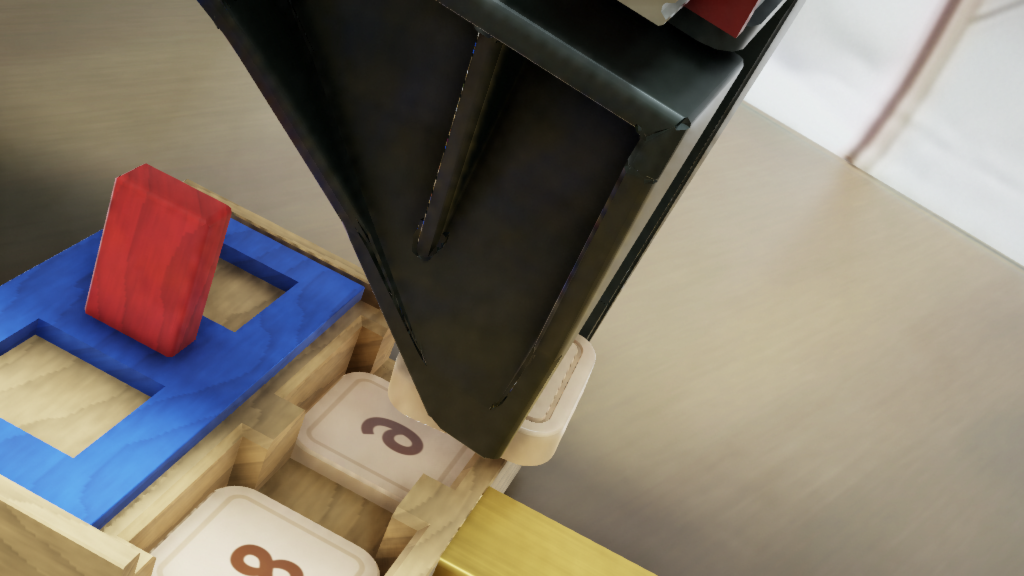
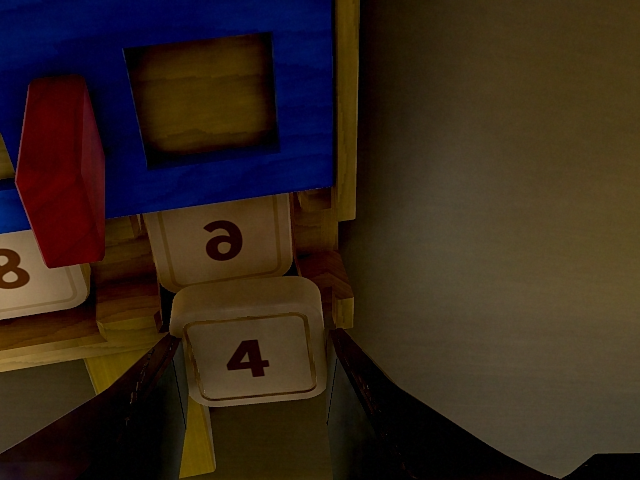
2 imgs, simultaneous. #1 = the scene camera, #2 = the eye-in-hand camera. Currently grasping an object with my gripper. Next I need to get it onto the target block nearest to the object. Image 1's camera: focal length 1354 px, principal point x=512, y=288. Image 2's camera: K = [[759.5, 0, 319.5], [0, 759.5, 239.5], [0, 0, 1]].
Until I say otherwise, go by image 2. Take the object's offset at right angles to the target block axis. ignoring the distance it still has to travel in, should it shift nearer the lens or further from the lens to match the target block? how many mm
nearer the lens, 11.5 mm
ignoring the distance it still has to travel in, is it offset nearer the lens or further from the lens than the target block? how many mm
further from the lens, 11.5 mm
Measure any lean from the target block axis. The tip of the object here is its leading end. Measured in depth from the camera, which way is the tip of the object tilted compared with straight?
Away from the camera
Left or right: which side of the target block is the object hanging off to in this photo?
right
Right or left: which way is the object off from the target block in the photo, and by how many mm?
Right, 2.8 mm
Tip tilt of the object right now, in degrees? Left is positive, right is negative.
-9°
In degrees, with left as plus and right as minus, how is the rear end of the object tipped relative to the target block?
+9°
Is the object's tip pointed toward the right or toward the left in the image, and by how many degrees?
Toward the right, 9°
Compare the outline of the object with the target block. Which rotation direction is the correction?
Clockwise
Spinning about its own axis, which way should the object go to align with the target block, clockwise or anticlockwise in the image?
It should go clockwise.
